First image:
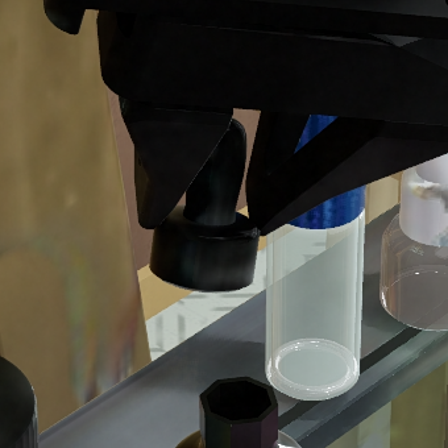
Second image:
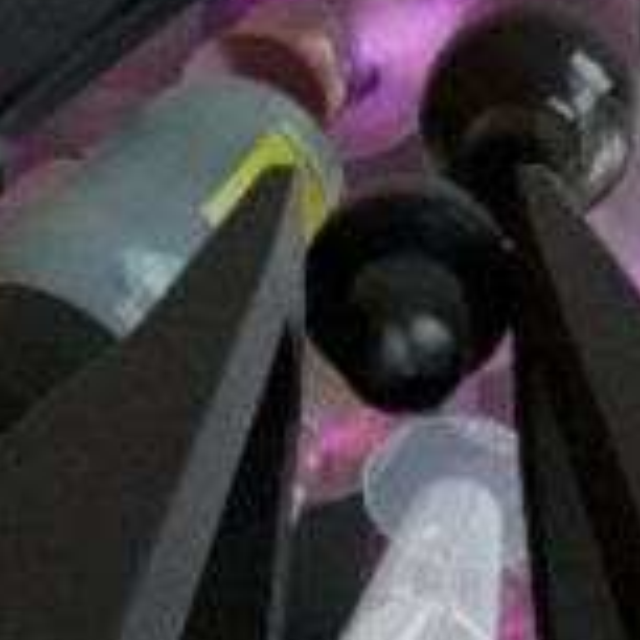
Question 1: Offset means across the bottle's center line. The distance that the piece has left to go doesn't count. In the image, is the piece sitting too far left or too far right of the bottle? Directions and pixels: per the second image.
Left
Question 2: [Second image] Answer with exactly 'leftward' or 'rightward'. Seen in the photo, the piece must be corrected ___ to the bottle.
rightward
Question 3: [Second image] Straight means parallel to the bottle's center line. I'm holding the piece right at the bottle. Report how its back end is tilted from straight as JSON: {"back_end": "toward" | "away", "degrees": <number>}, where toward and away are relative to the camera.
{"back_end": "toward", "degrees": 16.8}
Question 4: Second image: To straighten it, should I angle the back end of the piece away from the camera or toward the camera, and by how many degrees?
Away from the camera, 16.8 degrees
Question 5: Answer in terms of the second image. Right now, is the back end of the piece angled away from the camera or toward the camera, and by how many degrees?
Toward the camera, 16.8 degrees
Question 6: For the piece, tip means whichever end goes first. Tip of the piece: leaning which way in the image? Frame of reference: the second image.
Left
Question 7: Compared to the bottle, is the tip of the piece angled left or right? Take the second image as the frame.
Left.
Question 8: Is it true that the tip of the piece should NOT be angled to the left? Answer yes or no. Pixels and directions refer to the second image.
yes
